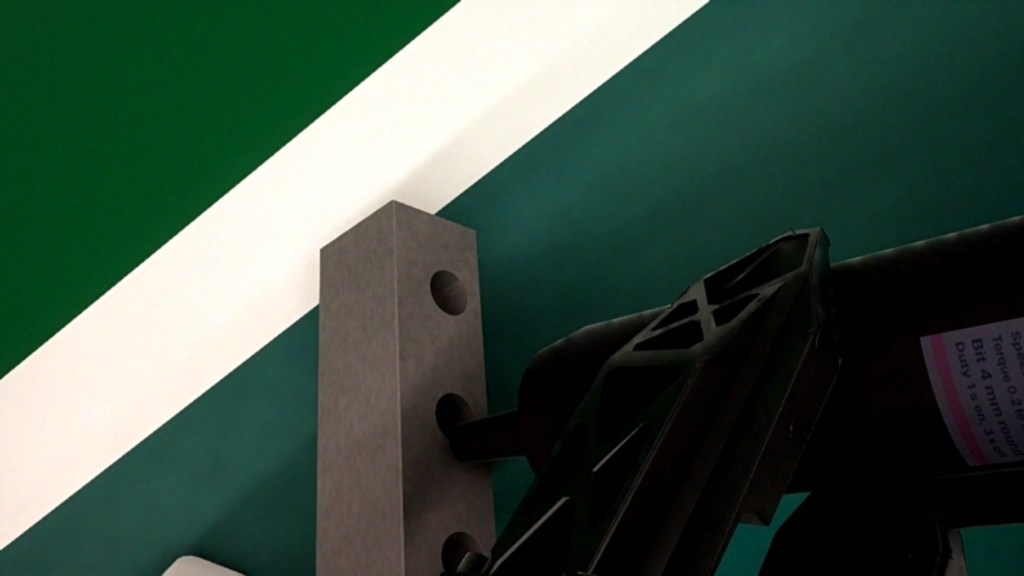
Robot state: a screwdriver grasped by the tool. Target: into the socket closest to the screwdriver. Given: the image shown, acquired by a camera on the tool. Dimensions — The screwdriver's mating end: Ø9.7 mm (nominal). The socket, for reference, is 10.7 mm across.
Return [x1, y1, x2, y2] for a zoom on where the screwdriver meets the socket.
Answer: [390, 340, 590, 540]
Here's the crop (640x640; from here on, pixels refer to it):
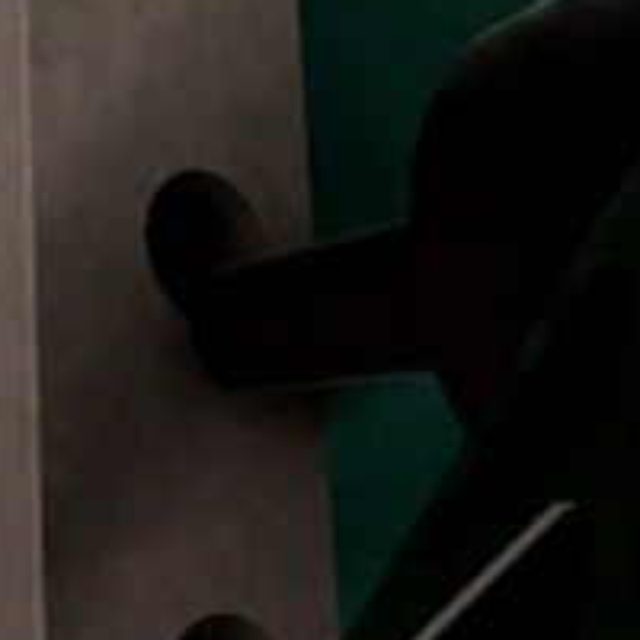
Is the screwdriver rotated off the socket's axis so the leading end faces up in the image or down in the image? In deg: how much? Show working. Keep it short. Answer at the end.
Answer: Leading end at (233, 330)
20 mm back along its center line: (478, 286)
If it were straight, that would be at (451, 245)
The difference has a component of 48.4 px down in the image
At about 16.86 px/mm, that's 48.4 / 16.86 = 2.9 mm
Its back end leans asin(2.9 / 20) = 8° that way, so its leading end points up in the image
Answer: 8° up
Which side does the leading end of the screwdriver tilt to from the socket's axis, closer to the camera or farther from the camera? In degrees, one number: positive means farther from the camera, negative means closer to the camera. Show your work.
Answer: Leading end at (233, 330)
20 mm back along its center line: (478, 286)
If it were straight, that would be at (451, 245)
The difference has a component of 13.1 px farther from the camera
At about 11.1 px/mm, that's 13.1 / 11.1 = 1.2 mm
Its back end leans asin(1.2 / 20) = 3° that way, so its leading end points closer to the camera
Answer: -3
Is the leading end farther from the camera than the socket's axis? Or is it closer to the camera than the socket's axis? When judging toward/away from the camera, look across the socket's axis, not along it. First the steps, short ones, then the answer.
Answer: Leading end at (233, 330), socket at (209, 249)
Gap along the axis ≈ 1.4 mm
Pushed straight in, it lands at (219, 335)
Its miss has a component of 21.8 px closer to the camera
Scale that way ≈ 11.22 px/mm
Offset = 21.8 / 11.22 = 1.9 mm
Answer: closer
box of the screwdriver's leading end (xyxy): [189, 266, 275, 394]
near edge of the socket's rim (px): (152, 271)
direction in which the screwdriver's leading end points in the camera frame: [-0.77, 0.23, 0.60]
